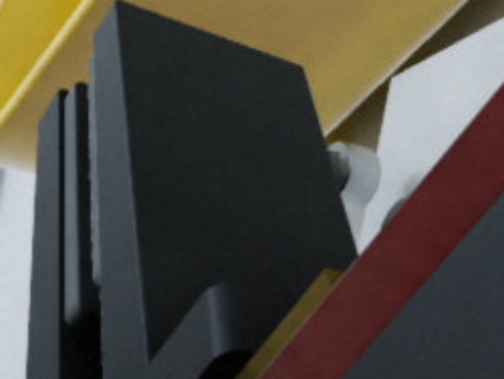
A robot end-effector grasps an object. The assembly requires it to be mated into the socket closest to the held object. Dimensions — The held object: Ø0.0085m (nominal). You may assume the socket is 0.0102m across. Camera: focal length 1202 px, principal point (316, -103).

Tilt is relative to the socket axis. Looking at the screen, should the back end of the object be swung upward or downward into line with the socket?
upward

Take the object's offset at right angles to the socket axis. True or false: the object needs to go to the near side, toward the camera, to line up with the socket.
True

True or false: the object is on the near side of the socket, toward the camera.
False

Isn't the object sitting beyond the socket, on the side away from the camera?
Yes

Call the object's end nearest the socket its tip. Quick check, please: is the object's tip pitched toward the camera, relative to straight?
No

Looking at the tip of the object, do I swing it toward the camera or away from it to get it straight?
Toward

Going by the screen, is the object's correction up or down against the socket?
The correction is down on the screen.

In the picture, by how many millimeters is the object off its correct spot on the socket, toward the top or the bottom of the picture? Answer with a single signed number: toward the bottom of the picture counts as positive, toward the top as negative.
-5 mm
